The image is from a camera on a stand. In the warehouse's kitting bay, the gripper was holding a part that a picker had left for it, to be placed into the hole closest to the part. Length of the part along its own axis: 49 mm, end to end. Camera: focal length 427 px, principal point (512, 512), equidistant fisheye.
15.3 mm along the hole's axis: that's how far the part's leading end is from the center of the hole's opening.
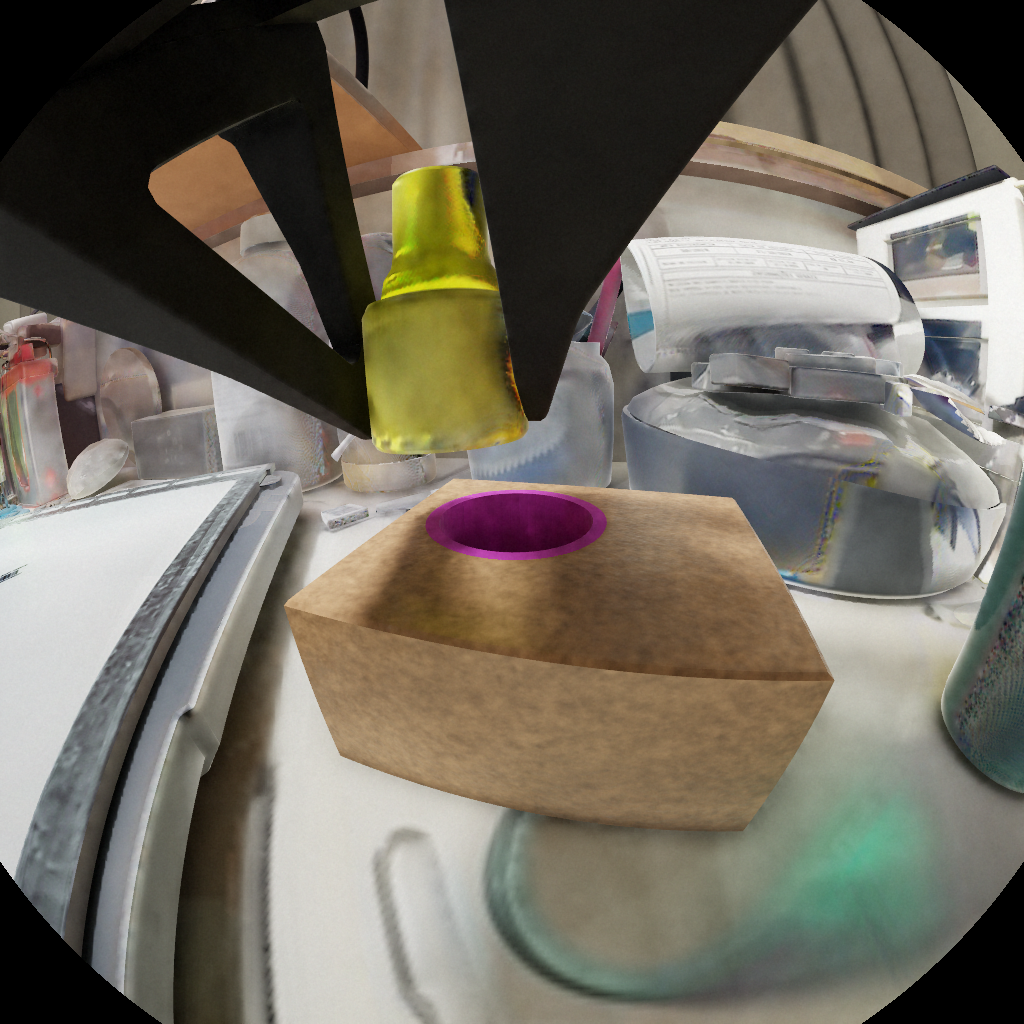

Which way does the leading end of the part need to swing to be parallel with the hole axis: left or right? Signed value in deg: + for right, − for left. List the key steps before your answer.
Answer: Leading end at (450, 438)
30 mm back along its center line: (440, 273)
If it were straight, that would be at (444, 272)
The difference has a component of 4.0 px left
At about 5.76 px/mm, that's 4.0 / 5.76 = 0.7 mm
Its rear end leans asin(0.7 / 30) = 1° that way, so its leading end points right
Answer: -1

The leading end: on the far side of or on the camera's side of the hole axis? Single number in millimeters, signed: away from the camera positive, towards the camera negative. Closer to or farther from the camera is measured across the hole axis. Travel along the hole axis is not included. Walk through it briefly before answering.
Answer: Leading end at (450, 438), hole at (515, 517)
Gap along the axis ≈ 15.3 mm
Pushed straight in, it lands at (455, 518)
Its miss has a component of 2.4 px away from the camera
Scale that way ≈ 1.91 px/mm
Offset = 2.4 / 1.91 = 1.3 mm
Answer: 1.3
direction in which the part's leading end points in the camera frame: [0.04, 0.94, 0.34]
